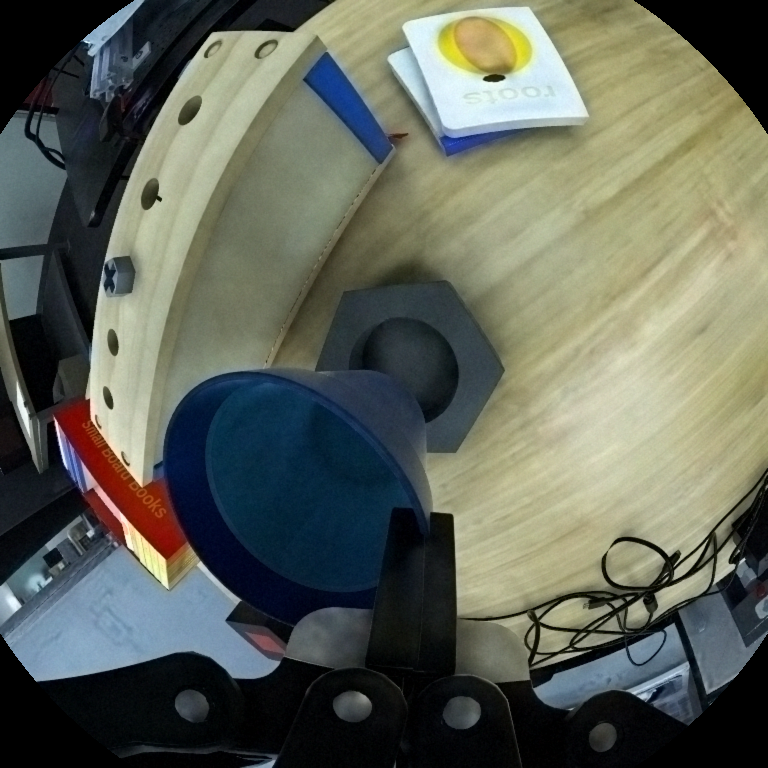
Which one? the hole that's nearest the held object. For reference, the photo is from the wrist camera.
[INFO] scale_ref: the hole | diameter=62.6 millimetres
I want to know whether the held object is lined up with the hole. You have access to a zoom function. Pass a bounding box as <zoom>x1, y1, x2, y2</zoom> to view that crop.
<zoom>190, 210, 600, 620</zoom>
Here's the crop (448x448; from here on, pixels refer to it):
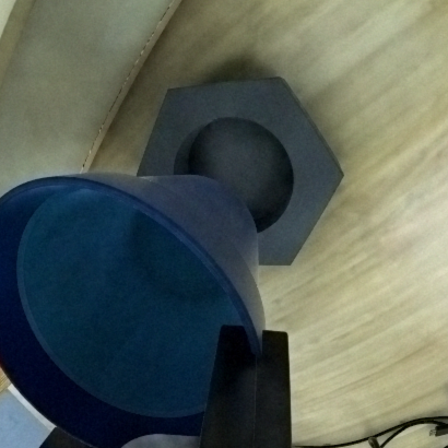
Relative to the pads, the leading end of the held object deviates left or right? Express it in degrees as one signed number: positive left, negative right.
-6.2
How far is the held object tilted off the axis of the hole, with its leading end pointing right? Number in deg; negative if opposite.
-1.8
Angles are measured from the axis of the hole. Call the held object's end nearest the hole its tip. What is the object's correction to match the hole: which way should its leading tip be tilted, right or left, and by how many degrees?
Right, 1.8 degrees
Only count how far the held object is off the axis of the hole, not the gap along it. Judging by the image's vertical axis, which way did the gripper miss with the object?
Down
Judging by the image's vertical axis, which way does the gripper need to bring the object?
Up
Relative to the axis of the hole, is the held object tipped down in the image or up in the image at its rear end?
up
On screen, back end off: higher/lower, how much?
Higher, 6.9°
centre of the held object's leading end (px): [192, 239]
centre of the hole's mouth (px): [231, 179]
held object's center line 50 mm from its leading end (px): [144, 291]
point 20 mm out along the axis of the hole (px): [221, 191]
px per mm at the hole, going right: 2.0
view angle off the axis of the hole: 19.3°
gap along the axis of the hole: 38.5 mm
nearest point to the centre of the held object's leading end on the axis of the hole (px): [210, 204]
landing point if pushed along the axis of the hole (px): [216, 209]
